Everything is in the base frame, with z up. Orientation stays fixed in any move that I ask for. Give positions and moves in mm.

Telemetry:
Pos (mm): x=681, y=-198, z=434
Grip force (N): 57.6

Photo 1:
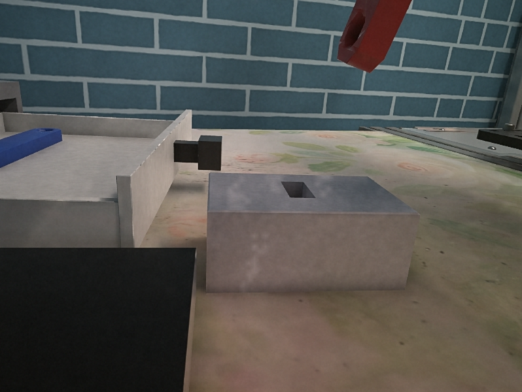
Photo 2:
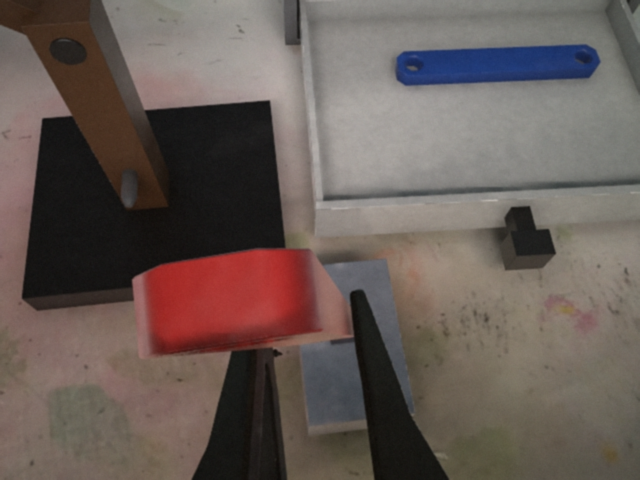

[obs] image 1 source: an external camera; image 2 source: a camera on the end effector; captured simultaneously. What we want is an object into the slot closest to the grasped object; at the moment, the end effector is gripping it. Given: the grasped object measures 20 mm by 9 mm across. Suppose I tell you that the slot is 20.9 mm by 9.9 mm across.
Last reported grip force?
57.6 N
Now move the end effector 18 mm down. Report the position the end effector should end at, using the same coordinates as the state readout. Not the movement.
x=681, y=-198, z=416
